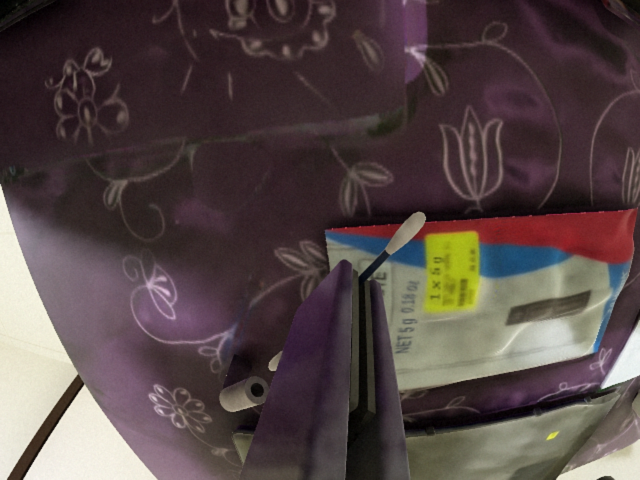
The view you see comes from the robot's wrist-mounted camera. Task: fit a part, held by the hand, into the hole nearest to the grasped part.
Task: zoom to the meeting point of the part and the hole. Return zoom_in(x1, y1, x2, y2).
zoom_in(200, 320, 300, 420)
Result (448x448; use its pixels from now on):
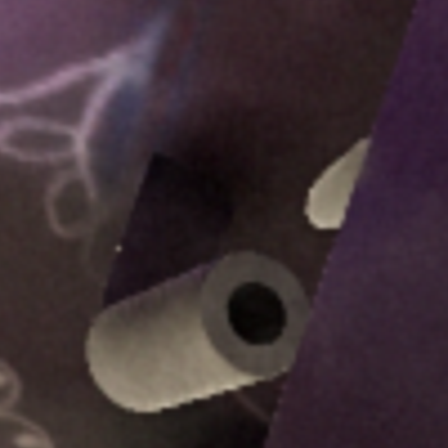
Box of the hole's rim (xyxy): [226, 281, 285, 346]
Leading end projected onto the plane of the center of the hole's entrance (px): x=232, y=255

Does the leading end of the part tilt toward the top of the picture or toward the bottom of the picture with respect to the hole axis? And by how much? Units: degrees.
Can't tell exactly from this view: probably between 12° up and 18° down. I'd look again from closer, or from another side.

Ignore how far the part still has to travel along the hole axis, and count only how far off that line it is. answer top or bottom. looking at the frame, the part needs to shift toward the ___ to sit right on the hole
bottom

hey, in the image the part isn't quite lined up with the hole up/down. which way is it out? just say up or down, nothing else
up

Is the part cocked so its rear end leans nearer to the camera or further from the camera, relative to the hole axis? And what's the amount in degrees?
Unclear from this view: somewhere between 16° nearer and 19° further. I'd look again from closer, or from another side.
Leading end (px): x=316, y=217
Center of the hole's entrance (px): x=256, y=313
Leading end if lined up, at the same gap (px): x=343, y=280
